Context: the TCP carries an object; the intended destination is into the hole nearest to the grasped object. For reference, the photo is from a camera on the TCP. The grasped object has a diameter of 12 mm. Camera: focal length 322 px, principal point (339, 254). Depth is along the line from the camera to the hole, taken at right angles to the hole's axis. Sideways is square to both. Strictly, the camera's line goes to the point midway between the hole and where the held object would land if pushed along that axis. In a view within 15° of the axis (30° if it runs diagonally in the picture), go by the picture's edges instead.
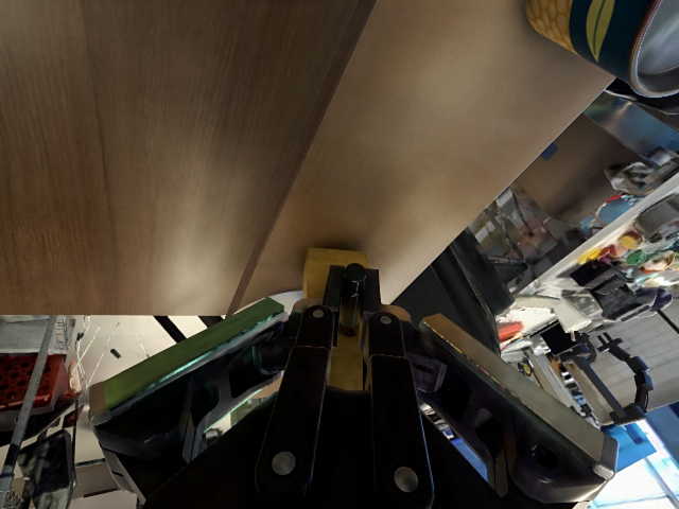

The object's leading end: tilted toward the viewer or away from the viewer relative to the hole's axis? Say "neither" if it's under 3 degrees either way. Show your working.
Leading end at (349, 318)
50 mm back along its center line: (354, 276)
If it were straight, that would be at (372, 263)
The difference has a component of 16.6 px toward the viewer
At about 1.71 px/mm, that's 16.6 / 1.71 = 9.7 mm
Its rear end leans asin(9.7 / 50) = 11° that way, so its leading end points away from the viewer
=> away
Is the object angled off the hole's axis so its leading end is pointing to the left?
no
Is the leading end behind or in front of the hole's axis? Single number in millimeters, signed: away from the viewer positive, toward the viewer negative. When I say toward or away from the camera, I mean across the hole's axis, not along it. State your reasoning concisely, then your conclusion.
Leading end at (349, 318), hole at (348, 324)
Gap along the axis ≈ 2.6 mm
Pushed straight in, it lands at (348, 320)
Its miss has a component of 4.1 px away from the viewer
Scale that way ≈ 1.52 px/mm
Offset = 4.1 / 1.52 = 2.7 mm
=> 2.7
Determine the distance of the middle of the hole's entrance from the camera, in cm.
18.8 cm
